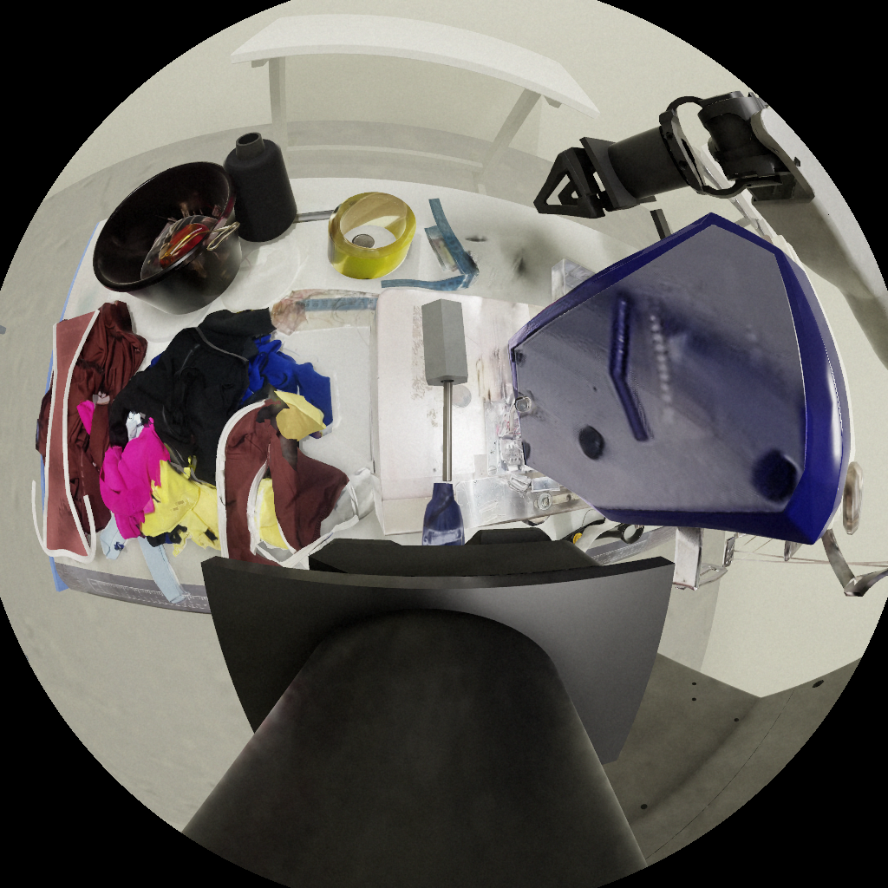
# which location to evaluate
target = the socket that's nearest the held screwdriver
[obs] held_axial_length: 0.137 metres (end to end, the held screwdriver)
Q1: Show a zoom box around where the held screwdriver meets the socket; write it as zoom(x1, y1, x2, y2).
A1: zoom(390, 350, 490, 450)
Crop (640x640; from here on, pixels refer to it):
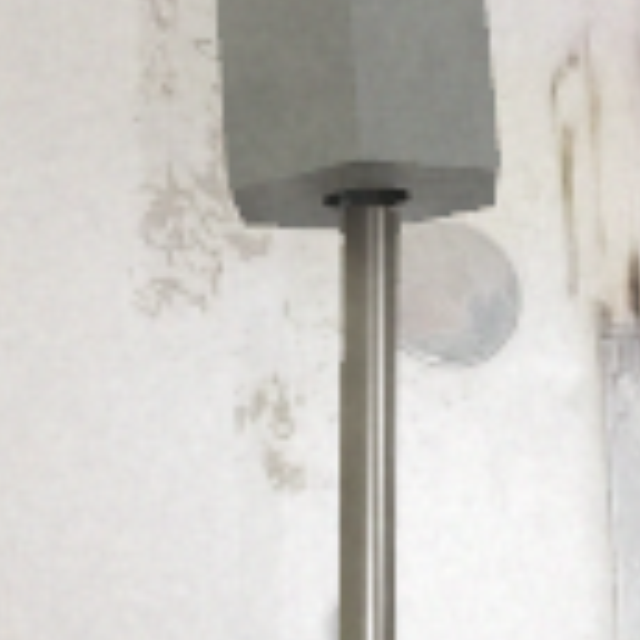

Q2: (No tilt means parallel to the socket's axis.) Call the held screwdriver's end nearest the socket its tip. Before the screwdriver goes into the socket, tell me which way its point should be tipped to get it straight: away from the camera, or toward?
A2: Toward

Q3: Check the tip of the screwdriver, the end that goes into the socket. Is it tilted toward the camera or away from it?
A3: Away from it

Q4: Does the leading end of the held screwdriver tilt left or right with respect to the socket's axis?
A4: right

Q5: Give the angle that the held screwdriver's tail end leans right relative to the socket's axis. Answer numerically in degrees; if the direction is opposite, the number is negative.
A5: -3.7
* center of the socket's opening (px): (366, 198)
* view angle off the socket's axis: 75.9 deg
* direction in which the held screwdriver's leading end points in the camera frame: [0.00, -0.99, 0.15]

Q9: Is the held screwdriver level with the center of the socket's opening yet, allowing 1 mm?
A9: yes
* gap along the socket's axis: 0.5 mm
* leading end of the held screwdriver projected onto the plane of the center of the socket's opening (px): (369, 205)
